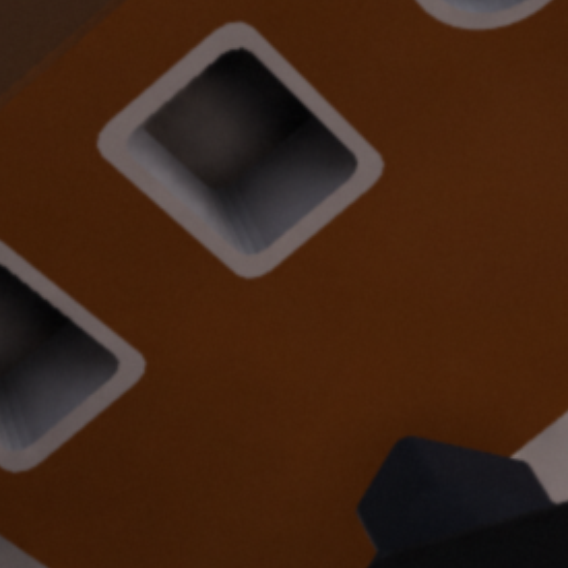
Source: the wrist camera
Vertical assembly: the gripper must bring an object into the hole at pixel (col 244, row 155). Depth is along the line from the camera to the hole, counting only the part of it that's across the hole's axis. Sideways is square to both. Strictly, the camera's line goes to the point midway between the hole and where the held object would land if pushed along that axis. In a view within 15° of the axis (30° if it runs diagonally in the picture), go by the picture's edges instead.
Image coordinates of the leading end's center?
(444, 489)

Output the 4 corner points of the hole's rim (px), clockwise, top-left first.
(117, 144), (238, 39), (365, 165), (249, 262)

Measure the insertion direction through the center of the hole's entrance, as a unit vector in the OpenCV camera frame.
[-0.33, -0.59, 0.74]

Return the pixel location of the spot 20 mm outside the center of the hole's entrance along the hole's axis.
(355, 372)

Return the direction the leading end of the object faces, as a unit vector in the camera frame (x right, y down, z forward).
[-0.36, -0.59, 0.73]

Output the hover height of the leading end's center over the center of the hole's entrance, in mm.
20.4

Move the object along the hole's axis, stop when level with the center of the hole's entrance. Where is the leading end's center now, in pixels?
(326, 266)

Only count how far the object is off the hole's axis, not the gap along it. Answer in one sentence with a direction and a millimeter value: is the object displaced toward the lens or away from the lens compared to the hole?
It is displaced 9.7 mm away from the lens.

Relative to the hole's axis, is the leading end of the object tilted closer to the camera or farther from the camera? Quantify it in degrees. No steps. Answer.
1 deg closer

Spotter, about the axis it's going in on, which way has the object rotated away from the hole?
Counterclockwise
